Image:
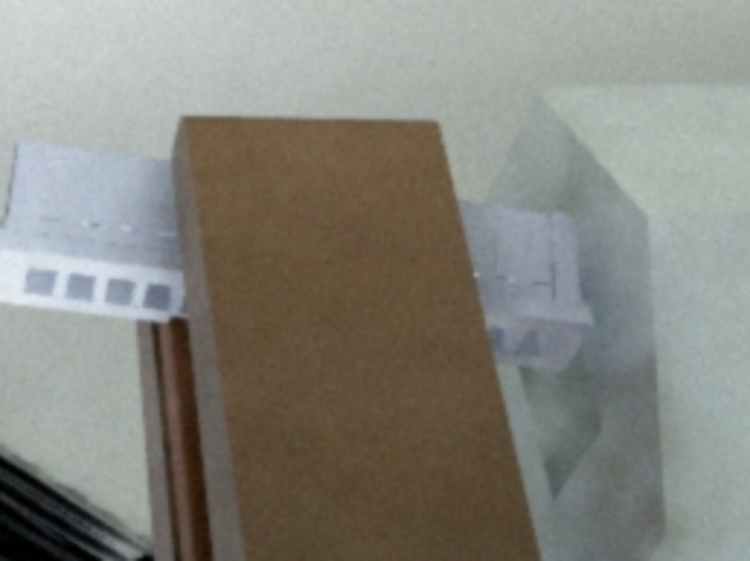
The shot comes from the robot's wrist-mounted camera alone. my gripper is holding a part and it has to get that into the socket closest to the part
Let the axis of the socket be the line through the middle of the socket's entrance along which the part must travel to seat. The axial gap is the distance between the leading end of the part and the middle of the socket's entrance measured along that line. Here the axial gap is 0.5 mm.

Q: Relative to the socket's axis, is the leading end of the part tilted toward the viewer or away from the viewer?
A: toward

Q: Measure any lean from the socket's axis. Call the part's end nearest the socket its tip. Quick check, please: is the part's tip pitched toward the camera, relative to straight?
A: Yes

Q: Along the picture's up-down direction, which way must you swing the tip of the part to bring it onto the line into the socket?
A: Upward

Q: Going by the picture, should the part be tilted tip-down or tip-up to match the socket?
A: tip-up

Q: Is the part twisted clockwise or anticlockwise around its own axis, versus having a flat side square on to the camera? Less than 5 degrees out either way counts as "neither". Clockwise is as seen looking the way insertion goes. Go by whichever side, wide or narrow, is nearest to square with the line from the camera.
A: anticlockwise

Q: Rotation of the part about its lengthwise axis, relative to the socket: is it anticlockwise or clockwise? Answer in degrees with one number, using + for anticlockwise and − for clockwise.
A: 2

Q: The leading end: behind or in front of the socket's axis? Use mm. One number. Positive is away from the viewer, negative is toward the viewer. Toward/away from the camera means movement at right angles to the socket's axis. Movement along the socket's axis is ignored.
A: -5

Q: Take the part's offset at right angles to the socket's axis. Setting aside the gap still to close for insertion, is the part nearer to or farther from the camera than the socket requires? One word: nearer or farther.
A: nearer
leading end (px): [577, 290]
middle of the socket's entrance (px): [552, 375]
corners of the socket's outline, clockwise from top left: [552, 247], [602, 428], [553, 503], [507, 327]
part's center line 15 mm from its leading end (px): [306, 255]
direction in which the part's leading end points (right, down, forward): [0.97, 0.14, 0.21]
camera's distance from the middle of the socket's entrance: 12.8 cm
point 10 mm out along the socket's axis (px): [384, 385]
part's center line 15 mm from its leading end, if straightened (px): [312, 302]
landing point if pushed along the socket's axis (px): [584, 290]
